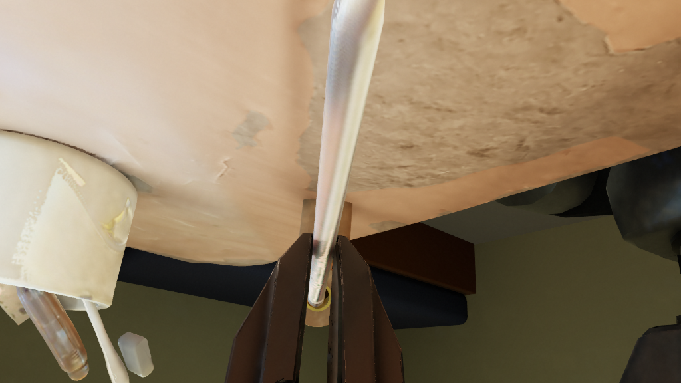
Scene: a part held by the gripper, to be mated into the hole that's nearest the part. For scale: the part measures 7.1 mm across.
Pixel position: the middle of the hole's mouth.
(317, 296)

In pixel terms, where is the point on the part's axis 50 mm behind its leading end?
(320, 265)

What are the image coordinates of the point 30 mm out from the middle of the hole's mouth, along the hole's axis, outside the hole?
(313, 309)

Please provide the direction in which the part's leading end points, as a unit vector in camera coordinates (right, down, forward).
[-0.08, 0.43, 0.90]

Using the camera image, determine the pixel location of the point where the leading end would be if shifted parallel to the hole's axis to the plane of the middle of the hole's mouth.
(317, 293)

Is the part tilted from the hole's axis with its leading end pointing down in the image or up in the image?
Down

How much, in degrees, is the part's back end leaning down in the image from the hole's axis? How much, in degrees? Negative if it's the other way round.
-22

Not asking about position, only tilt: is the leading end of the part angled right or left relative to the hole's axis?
Left

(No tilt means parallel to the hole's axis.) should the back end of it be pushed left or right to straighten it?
left

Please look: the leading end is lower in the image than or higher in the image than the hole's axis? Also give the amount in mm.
Higher, 1.5 mm
